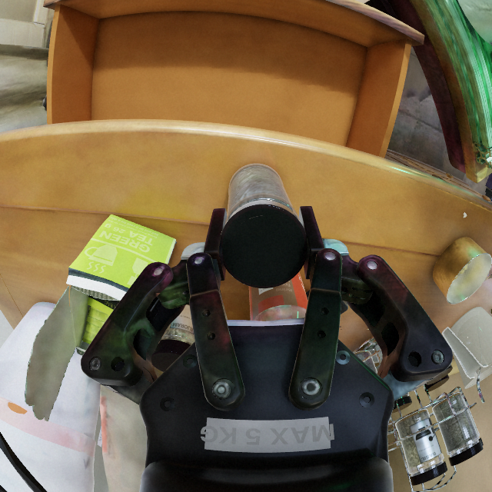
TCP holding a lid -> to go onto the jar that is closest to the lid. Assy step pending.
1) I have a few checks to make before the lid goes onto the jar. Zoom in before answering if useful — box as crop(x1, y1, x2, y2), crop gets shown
crop(190, 180, 350, 340)
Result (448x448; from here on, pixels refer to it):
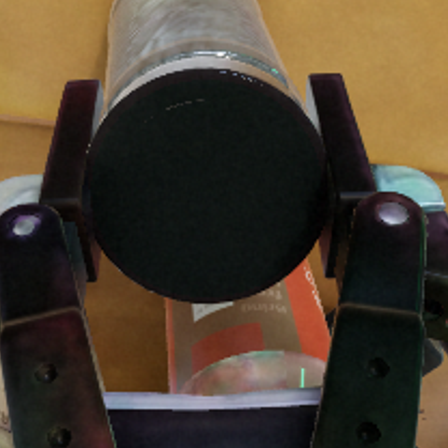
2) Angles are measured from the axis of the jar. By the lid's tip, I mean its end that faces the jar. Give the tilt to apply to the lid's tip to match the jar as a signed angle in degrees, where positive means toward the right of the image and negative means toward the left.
-3°
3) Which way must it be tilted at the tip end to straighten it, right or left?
left
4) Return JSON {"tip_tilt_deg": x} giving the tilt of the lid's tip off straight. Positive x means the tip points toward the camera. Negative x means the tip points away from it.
{"tip_tilt_deg": -16}
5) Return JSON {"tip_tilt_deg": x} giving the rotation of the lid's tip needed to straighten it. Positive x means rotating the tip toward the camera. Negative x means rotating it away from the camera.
{"tip_tilt_deg": 16}
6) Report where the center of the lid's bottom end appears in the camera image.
(206, 171)
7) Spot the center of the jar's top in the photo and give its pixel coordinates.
(206, 154)
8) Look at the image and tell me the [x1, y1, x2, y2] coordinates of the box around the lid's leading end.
[91, 56, 321, 275]
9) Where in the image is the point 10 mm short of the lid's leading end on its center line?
(206, 189)
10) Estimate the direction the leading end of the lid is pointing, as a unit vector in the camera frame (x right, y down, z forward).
[0.07, -0.33, 0.94]
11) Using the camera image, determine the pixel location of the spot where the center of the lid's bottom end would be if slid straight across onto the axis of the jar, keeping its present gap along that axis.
(209, 171)
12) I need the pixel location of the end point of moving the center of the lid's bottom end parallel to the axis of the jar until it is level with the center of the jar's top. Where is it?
(203, 154)
